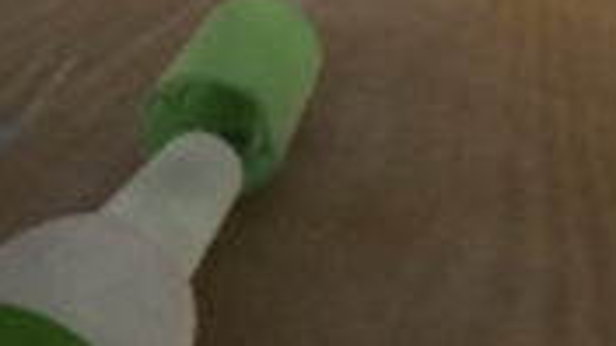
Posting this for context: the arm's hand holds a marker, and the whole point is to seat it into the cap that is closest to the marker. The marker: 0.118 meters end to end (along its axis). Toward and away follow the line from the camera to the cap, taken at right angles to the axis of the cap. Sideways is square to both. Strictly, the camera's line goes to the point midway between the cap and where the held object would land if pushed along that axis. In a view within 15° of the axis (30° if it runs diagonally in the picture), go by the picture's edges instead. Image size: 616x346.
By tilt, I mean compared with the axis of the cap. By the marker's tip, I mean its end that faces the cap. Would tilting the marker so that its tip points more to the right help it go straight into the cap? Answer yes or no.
no
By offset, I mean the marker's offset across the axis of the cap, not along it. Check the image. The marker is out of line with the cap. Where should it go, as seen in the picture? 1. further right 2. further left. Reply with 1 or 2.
2
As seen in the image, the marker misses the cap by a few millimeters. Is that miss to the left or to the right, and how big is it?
To the right, 2.4 mm
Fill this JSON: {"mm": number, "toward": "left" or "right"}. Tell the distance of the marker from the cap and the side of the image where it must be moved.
{"mm": 2.4, "toward": "left"}
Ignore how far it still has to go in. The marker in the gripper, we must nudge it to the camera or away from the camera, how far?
Away from the camera, 3.0 mm.
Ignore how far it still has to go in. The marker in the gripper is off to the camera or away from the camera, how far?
To the camera, 3.0 mm.
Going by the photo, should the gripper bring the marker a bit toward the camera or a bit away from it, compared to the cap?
A bit away from the camera, 3.0 mm.
